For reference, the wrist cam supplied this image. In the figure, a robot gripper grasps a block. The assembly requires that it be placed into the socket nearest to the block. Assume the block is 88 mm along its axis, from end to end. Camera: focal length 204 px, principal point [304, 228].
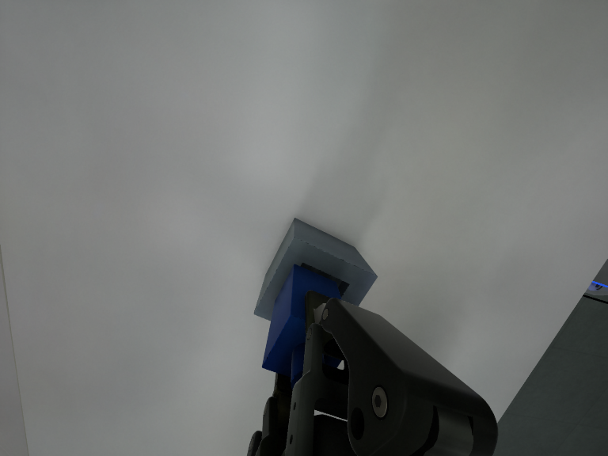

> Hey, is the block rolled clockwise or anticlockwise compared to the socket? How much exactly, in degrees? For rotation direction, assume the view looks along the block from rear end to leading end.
1° anticlockwise

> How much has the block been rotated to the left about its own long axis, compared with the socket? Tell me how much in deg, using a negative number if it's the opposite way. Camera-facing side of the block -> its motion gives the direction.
1
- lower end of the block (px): [305, 291]
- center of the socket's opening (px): [314, 295]

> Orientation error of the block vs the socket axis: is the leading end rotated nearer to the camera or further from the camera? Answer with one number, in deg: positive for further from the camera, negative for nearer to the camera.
0

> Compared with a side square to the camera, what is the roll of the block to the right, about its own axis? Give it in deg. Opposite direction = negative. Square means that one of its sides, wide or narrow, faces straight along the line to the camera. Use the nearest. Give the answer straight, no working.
28
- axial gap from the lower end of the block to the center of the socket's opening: 0.7 mm

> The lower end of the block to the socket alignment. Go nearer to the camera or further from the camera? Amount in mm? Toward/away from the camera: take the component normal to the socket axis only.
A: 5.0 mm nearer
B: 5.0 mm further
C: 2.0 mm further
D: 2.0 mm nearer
B

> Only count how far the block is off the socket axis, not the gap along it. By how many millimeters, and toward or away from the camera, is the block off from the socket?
5.0 mm toward the camera.
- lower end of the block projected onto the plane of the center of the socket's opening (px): [305, 291]
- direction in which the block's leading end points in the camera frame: [-0.02, -0.27, 0.96]
